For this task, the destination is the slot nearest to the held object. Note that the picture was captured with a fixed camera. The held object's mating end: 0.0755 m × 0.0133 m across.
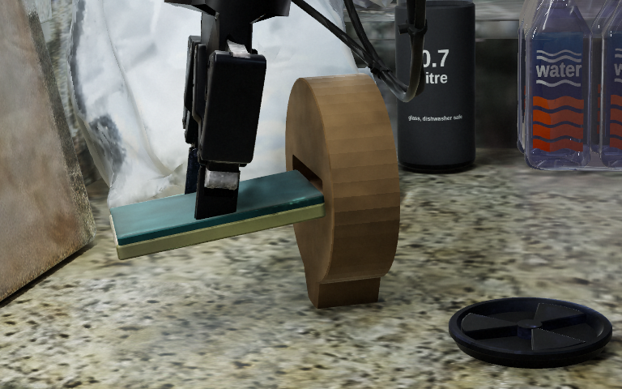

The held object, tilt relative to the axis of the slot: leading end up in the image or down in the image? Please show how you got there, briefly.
Leading end at (311, 191)
50 mm back along its center line: (229, 209)
If it were straight, that would be at (228, 199)
The difference has a component of 9.7 px down in the image
At about 1.71 px/mm, that's 9.7 / 1.71 = 5.7 mm
Its rear end leans asin(5.7 / 50) = 7° that way, so its leading end points up in the image
Final answer: Up
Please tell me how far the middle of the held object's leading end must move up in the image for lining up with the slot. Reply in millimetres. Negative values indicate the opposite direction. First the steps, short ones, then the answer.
Leading end at (311, 191), slot at (307, 181)
Gap along the axis ≈ 3.0 mm
Pushed straight in, it lands at (316, 191)
Its miss has a component of 10.9 px down in the image
Scale that way ≈ 1.66 px/mm
Offset = 10.9 / 1.66 = 6.6 mm
Final answer: +6.6
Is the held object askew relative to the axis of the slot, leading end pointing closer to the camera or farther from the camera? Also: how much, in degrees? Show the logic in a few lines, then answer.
If it were straight, the held object would be seen about 77° from end-on
It's seen about 79° from end-on
Its rear end leans 79 - 77 = 2° farther from the camera, so its leading end points closer to the camera
Final answer: 2° closer
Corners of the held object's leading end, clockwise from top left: (296, 168), (325, 195), (328, 217), (299, 188)
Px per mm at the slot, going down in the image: 1.6
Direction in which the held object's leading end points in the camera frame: [0.96, -0.20, 0.18]
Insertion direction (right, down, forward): [0.97, -0.09, 0.22]
